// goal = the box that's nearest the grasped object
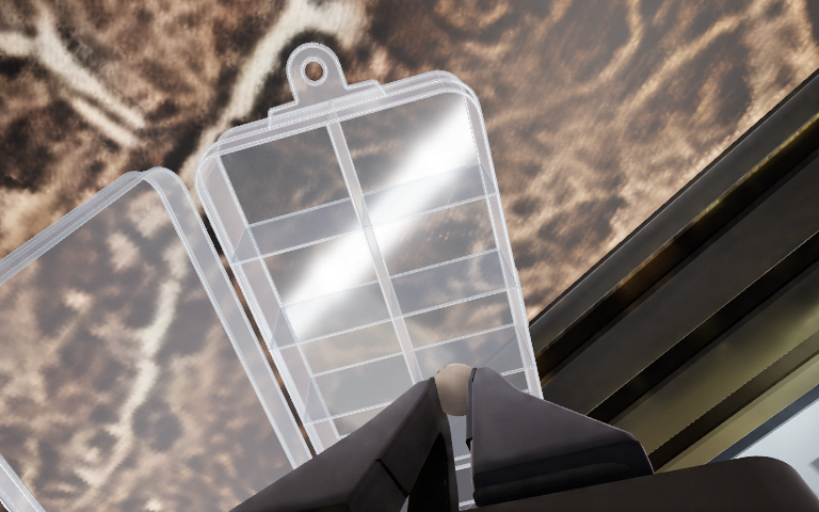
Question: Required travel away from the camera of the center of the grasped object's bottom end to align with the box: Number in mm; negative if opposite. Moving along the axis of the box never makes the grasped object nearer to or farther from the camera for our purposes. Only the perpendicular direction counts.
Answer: -4.8
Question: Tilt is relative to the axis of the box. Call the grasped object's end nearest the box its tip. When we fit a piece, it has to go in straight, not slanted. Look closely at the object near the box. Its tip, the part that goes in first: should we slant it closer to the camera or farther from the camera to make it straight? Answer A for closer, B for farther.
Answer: A
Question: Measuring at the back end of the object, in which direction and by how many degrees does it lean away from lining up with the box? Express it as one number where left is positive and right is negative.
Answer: +4°
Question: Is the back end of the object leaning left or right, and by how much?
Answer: Left, 4°
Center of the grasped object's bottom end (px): x=457, y=387
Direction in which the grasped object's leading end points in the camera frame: [0.12, -0.01, 0.99]
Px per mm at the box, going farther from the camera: 3.3
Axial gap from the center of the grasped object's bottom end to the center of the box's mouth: 9.9 mm
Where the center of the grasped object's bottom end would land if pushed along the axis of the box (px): x=452, y=361
